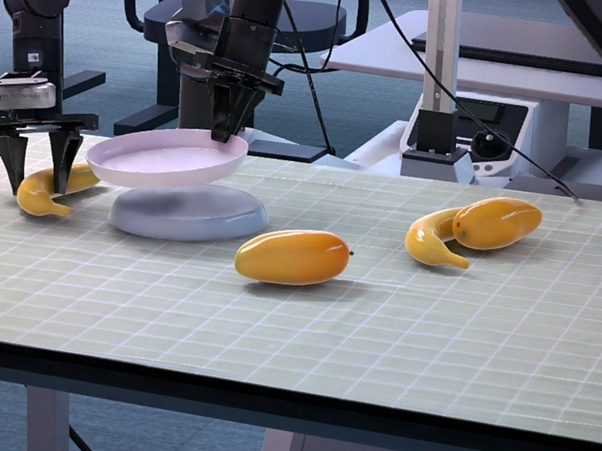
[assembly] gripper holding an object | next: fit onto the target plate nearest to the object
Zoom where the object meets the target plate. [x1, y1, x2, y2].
[0, 20, 320, 340]
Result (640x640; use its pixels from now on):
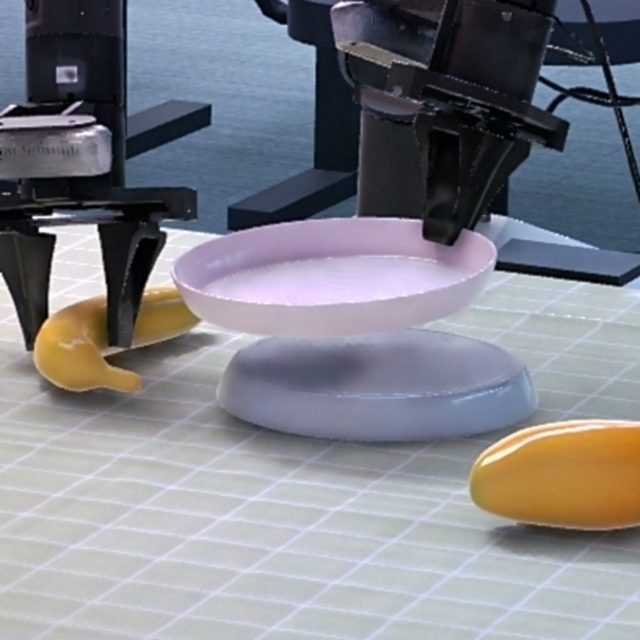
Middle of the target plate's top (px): (378,359)
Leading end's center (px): (336,297)
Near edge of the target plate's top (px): (378,398)
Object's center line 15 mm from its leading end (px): (334,272)
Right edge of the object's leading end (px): (482,290)
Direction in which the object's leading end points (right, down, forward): [0.04, 0.95, 0.30]
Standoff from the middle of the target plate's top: 40 mm
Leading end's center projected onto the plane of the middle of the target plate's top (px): (335,366)
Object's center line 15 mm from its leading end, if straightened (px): (336,272)

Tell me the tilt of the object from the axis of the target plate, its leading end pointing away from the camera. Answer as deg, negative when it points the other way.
+2

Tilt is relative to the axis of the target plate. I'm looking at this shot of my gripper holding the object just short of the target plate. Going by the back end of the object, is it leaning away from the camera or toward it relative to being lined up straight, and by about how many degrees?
Toward the camera, 2°

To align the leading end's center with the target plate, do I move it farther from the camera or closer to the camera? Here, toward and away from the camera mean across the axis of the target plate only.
Farther
